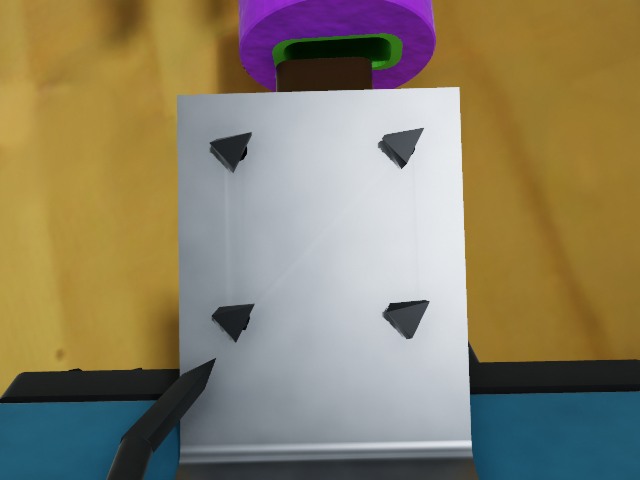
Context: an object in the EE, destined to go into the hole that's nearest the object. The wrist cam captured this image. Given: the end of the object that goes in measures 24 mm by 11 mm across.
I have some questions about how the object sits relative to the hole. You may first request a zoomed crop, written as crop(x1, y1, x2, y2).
crop(180, 0, 440, 260)
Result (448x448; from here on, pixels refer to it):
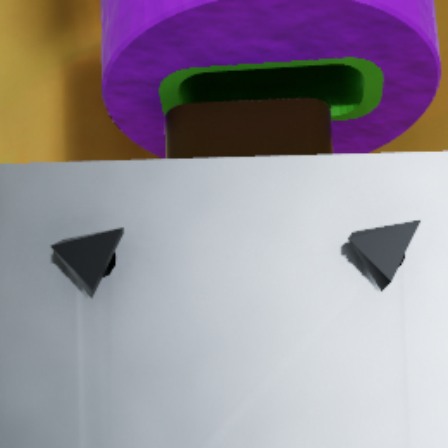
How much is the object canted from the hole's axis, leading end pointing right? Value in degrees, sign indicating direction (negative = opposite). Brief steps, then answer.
Leading end at [248, 120]
10 mm back along its center line: [250, 181]
If it were straight, that would be at [251, 181]
The difference has a component of 1.3 px left
At about 6.98 px/mm, that's 1.3 / 6.98 = 0.2 mm
Its tail end leans asin(0.2 / 10) = 1° that way, so its leading end points right
So: 1
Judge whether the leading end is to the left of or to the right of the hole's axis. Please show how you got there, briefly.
Leading end at [248, 120], hole at [271, 94]
Gap along the axis ≈ 3.2 mm
Pushed straight in, it lands at [247, 100]
Its miss has a component of 24.5 px left
Scale that way ≈ 6.86 px/mm
Offset = 24.5 / 6.86 = 3.6 mm
So: left
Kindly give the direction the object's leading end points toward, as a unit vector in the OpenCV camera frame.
[-0.02, -0.95, 0.30]
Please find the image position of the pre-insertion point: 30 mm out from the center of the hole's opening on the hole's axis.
[282, 284]
